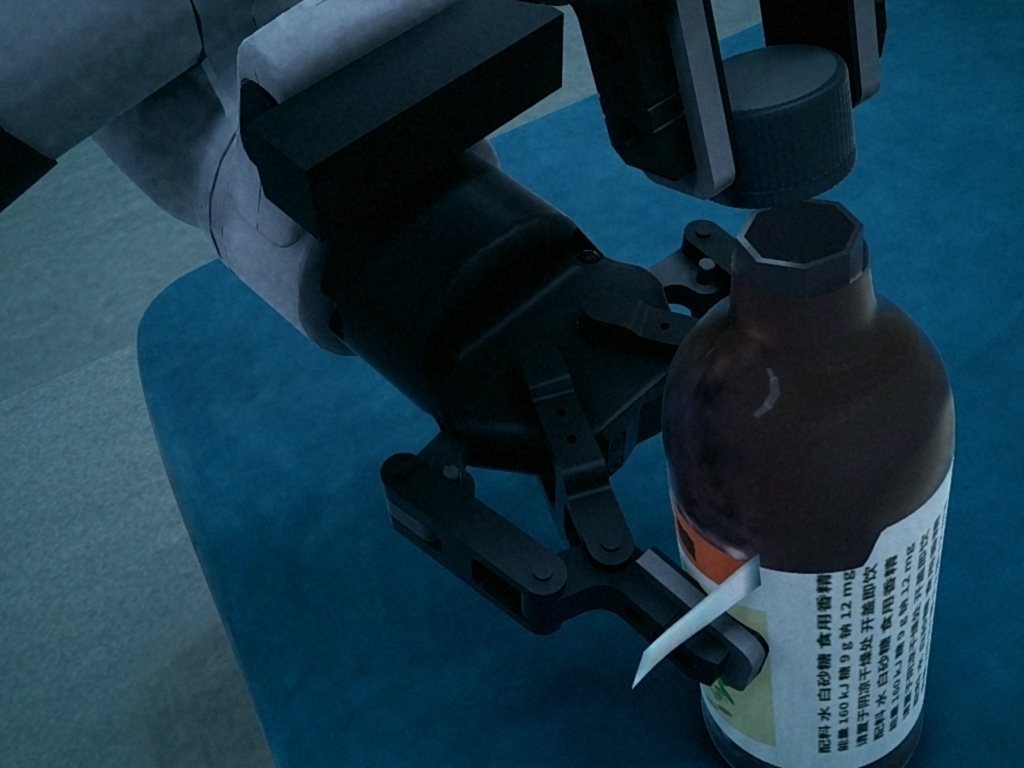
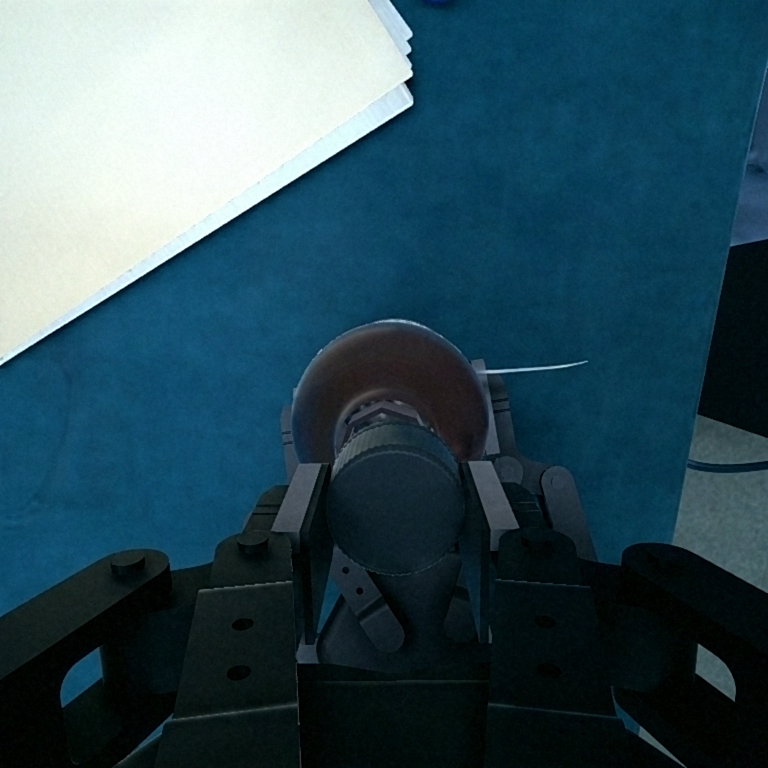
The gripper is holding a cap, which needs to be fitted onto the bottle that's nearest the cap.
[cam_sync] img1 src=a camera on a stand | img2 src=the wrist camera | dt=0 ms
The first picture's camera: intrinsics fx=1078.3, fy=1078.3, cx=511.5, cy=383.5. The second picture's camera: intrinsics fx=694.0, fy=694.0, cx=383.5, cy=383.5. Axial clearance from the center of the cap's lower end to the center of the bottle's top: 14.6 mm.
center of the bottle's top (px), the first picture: (798, 231)
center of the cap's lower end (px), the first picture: (775, 169)
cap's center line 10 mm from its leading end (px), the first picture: (768, 121)
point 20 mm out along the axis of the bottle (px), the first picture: (796, 143)
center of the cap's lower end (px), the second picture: (395, 480)
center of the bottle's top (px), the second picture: (385, 454)
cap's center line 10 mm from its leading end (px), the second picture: (395, 497)
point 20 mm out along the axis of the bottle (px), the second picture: (383, 472)
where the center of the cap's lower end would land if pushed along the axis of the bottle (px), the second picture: (396, 467)
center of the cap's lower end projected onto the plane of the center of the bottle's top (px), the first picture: (777, 231)

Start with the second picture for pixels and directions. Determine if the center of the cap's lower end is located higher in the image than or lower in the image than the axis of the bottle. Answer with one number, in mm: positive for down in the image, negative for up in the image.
3

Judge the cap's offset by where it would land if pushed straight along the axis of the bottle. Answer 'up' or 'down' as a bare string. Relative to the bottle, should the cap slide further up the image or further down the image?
up

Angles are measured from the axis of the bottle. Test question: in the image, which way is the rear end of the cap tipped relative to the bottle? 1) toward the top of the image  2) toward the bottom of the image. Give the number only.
2
